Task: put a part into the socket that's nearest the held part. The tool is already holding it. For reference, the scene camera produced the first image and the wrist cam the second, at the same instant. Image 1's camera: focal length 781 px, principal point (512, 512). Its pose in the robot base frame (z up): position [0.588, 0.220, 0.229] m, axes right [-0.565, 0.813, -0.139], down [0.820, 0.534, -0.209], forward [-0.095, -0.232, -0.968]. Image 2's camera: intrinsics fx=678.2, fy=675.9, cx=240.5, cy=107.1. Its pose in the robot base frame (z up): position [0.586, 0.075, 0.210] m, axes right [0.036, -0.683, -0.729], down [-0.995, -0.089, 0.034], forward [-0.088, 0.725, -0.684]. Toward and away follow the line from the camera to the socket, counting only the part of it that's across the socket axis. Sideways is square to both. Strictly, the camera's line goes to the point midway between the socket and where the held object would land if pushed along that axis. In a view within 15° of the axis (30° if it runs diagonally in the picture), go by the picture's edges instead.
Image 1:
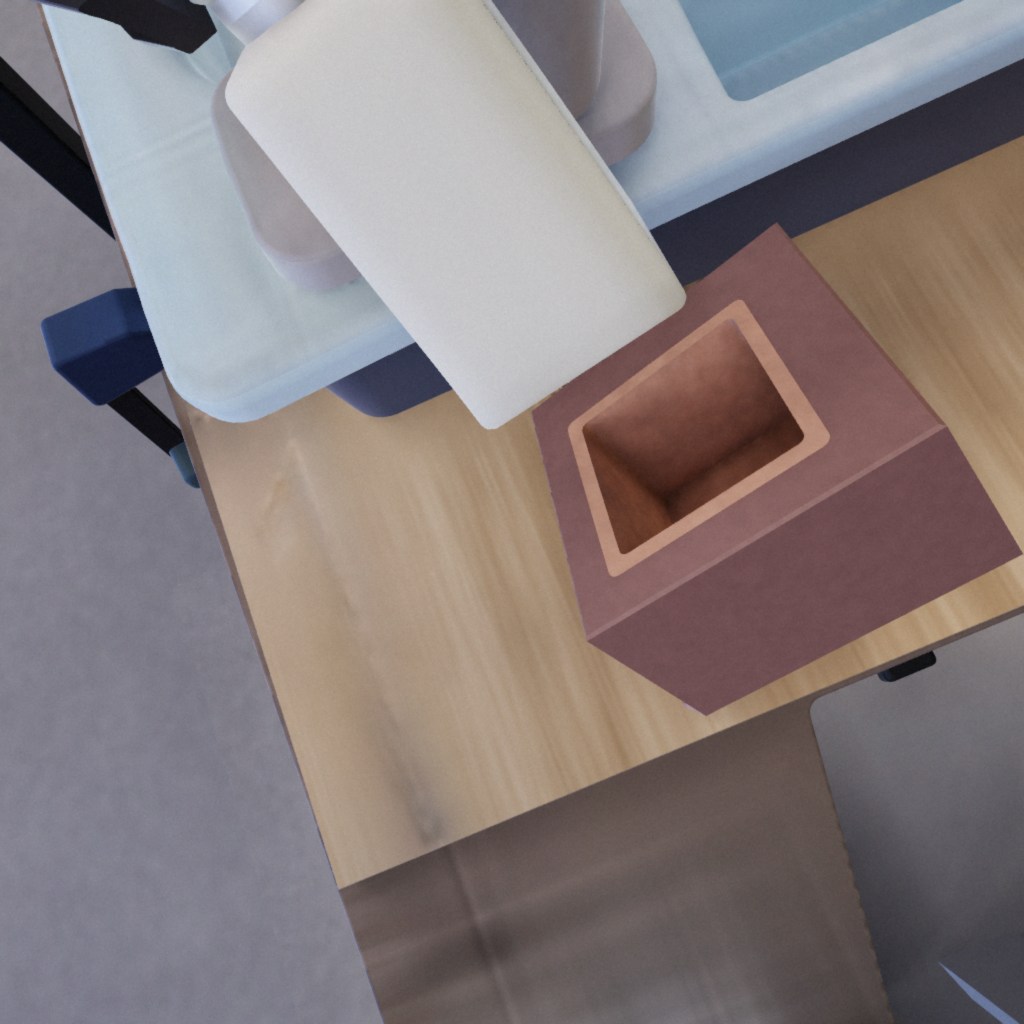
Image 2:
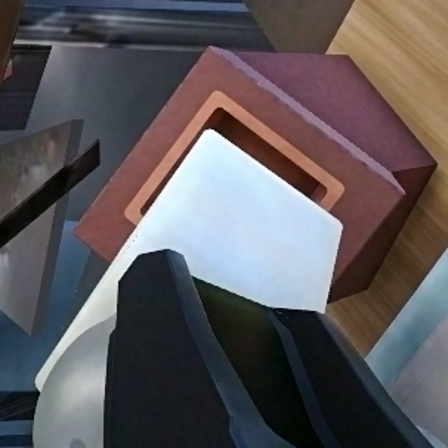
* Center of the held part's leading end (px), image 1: (568, 318)
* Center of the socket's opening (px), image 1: (678, 431)
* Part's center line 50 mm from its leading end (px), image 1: (358, 35)
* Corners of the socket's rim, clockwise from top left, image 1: (580, 426), (731, 315), (808, 438), (621, 557)
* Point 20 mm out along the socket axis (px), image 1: (616, 368)
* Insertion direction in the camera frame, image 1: [0.65, 0.47, 0.60]
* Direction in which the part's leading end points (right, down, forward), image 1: [0.57, 0.56, 0.60]
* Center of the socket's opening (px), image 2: (232, 201)
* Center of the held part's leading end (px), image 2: (230, 235)
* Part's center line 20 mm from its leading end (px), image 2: (213, 272)
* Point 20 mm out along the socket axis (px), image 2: (221, 217)
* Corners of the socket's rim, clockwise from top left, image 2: (218, 104), (330, 189), (245, 297), (137, 212)
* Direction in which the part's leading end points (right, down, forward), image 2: [0.14, -0.16, 0.98]
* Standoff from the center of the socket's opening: 31.0 mm
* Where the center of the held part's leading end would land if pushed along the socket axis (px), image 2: (246, 208)
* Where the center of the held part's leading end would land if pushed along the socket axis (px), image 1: (668, 420)

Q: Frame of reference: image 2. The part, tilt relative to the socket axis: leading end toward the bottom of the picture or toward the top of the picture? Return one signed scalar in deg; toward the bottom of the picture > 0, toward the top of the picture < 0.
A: -7

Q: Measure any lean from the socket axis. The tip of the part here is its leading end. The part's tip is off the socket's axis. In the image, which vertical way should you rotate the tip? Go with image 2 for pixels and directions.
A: Down

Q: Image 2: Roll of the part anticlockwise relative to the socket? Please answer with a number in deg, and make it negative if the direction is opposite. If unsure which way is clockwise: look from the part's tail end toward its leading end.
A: +1

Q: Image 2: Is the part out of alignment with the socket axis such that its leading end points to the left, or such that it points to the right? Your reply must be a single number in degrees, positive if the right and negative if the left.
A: +2

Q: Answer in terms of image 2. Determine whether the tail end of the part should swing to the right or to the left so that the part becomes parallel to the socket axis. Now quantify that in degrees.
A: Right, 2 deg

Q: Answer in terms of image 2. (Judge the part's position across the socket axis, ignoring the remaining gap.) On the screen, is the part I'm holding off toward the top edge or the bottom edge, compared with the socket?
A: bottom
